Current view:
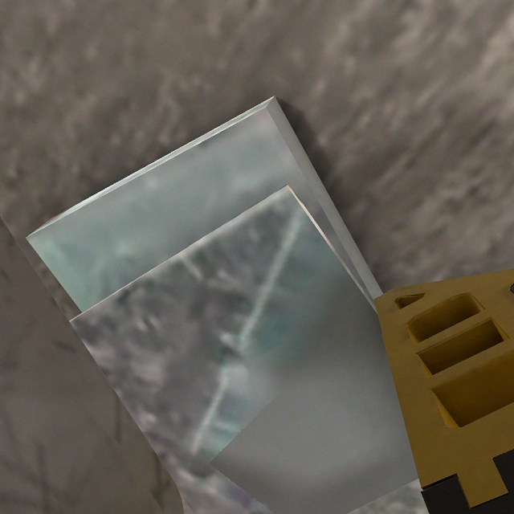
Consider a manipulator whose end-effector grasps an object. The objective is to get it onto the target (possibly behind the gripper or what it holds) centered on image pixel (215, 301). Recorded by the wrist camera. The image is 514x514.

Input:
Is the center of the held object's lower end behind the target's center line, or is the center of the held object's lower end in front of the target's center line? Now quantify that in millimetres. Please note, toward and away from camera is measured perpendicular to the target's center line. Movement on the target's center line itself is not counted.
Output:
10.4 mm behind
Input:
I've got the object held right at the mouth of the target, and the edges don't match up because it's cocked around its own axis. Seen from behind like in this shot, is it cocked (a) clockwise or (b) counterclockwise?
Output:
b
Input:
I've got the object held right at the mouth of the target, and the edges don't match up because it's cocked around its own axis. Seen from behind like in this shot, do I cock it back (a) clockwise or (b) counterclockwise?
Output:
a
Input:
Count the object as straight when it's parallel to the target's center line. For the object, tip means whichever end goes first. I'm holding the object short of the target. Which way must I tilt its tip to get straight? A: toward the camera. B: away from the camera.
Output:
A
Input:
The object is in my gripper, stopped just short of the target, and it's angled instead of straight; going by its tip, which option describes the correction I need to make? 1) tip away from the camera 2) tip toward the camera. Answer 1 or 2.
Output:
2
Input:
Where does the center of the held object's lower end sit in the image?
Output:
(265, 391)
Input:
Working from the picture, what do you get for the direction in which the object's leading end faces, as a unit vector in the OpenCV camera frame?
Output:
[0.14, -0.31, 0.94]
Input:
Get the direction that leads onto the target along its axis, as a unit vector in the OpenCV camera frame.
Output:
[0.15, -0.43, 0.89]
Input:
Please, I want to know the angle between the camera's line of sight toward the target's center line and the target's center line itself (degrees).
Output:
33
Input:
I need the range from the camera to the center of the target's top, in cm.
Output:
13.2 cm
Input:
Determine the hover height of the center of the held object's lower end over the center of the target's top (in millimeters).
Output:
13.1
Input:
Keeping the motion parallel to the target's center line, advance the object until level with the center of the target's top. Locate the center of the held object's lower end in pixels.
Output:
(273, 356)
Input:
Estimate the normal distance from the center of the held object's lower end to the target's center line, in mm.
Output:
20.2
